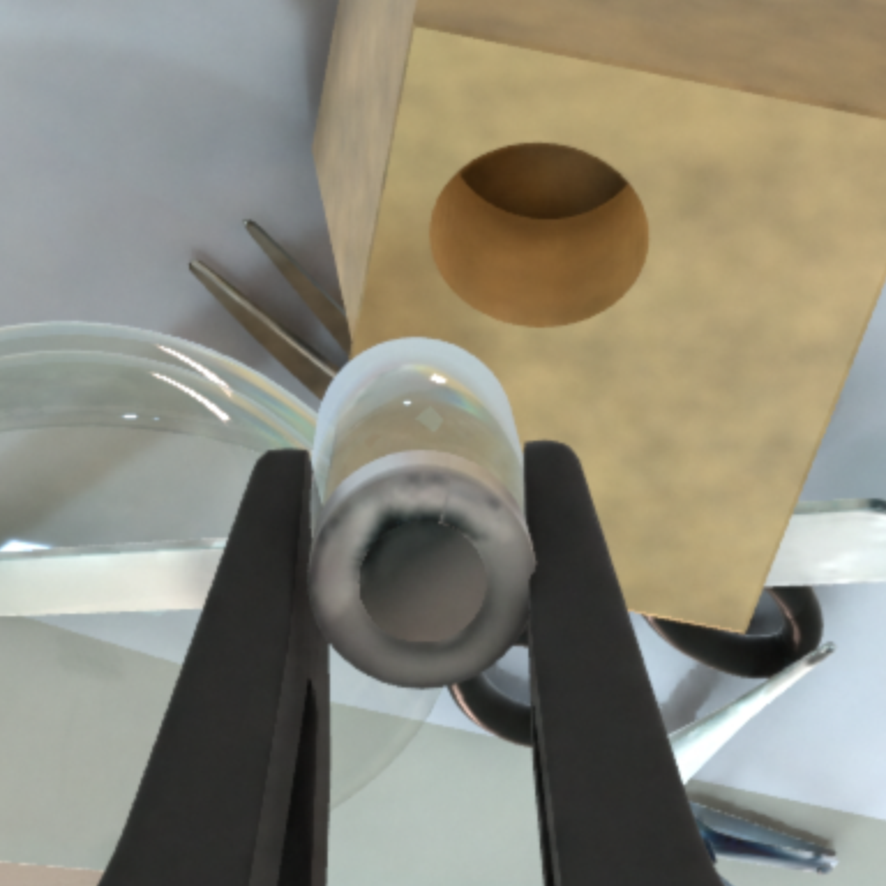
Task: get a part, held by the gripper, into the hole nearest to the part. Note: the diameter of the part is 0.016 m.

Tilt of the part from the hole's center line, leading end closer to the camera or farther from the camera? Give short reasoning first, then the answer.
If it were straight, the part would be seen about 39° from end-on
It's seen about 16° from end-on
Its tail end leans 39 - 16 = 23° closer to the camera, so its leading end points farther from the camera
Answer: farther
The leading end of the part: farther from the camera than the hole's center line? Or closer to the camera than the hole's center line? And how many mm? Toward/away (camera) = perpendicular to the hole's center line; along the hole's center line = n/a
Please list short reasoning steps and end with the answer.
Leading end at (415, 434), hole at (538, 238)
Gap along the axis ≈ 36.8 mm
Pushed straight in, it lands at (450, 195)
Its miss has a component of 33.4 px closer to the camera
Scale that way ≈ 8.66 px/mm
Offset = 33.4 / 8.66 = 3.9 mm
Answer: 3.9 mm closer
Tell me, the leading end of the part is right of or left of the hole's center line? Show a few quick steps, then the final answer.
Leading end at (415, 434), hole at (538, 238)
Gap along the axis ≈ 36.8 mm
Pushed straight in, it lands at (450, 195)
Its miss has a component of 92.4 px left
Scale that way ≈ 10.23 px/mm
Offset = 92.4 / 10.23 = 9.0 mm
Answer: left
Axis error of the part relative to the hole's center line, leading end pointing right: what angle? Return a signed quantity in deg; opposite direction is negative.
-4
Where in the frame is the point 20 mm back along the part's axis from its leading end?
(418, 512)
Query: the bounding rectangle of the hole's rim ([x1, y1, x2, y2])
[429, 142, 649, 327]
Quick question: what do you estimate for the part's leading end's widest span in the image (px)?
198
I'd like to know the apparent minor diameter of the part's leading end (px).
190
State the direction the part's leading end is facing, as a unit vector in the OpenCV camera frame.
[-0.01, -0.22, 0.98]
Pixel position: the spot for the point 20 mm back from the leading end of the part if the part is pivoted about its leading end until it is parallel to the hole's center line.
(389, 609)
